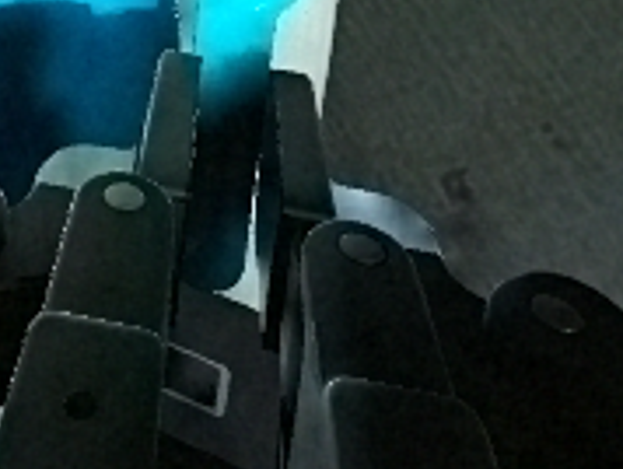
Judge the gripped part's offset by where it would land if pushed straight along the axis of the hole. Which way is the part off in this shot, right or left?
It's off to the right.
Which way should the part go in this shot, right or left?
It should go left.
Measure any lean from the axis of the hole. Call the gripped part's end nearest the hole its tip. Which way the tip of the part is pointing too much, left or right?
It points too much to the right.
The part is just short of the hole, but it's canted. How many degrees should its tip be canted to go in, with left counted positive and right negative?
+9.5°
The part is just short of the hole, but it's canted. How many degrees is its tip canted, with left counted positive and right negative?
-9.5°
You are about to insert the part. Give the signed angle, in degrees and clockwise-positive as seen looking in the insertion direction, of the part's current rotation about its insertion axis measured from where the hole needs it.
-5.4°
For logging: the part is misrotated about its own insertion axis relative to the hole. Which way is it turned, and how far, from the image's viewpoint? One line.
counterclockwise 5.4 degrees
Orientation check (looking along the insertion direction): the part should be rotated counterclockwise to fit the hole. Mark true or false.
False
